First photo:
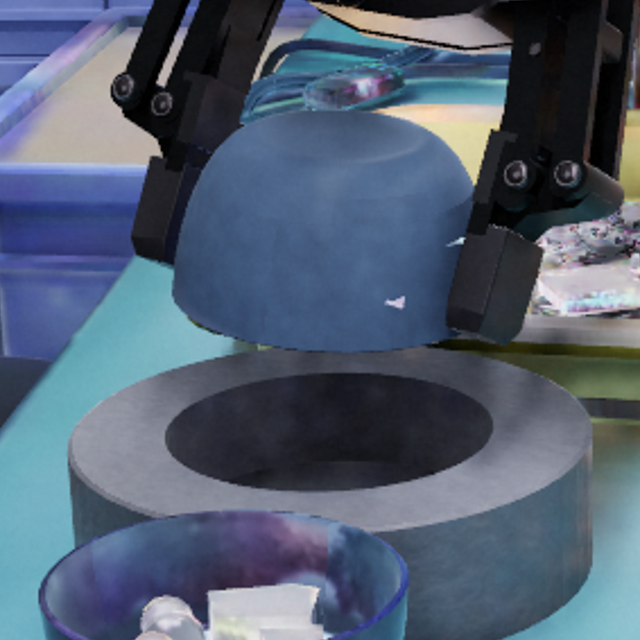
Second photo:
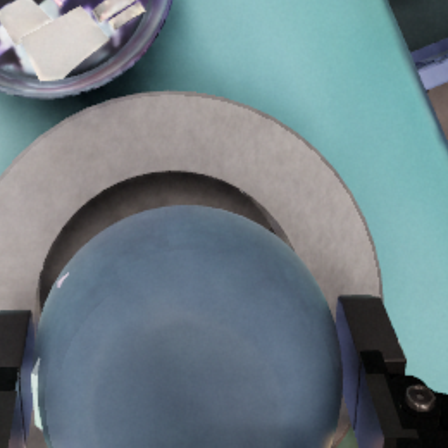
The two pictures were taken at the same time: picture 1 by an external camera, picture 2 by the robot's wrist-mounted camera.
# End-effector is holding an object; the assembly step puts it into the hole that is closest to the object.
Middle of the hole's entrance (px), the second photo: x=172, y=308

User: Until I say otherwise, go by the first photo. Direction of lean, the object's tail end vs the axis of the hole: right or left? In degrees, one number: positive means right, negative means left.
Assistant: 4

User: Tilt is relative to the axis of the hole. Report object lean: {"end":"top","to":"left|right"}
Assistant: {"end":"top","to":"right"}
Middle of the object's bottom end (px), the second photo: x=186, y=357
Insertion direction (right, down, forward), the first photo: [0.05, 0.93, 0.37]
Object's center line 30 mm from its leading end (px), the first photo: x=337, y=145
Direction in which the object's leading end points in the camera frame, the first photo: [-0.02, 0.92, 0.40]

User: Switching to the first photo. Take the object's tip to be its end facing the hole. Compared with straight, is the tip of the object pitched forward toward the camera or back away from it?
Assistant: The tip is pitched back away from the camera.

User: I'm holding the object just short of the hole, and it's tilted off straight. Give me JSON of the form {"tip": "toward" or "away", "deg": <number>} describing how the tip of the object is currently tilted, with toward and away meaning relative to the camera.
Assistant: {"tip": "away", "deg": 2}
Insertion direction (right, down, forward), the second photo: [-0.08, 0.08, 0.99]

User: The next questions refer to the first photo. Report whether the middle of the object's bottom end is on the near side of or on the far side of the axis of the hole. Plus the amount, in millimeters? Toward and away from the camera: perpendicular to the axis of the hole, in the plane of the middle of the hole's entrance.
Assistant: Far side, 3.5 mm
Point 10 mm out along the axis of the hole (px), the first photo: x=326, y=380
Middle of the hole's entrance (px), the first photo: x=328, y=429
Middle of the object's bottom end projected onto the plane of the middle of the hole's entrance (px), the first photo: x=337, y=422
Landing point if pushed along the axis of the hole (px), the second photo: x=174, y=325
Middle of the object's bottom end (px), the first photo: x=332, y=295
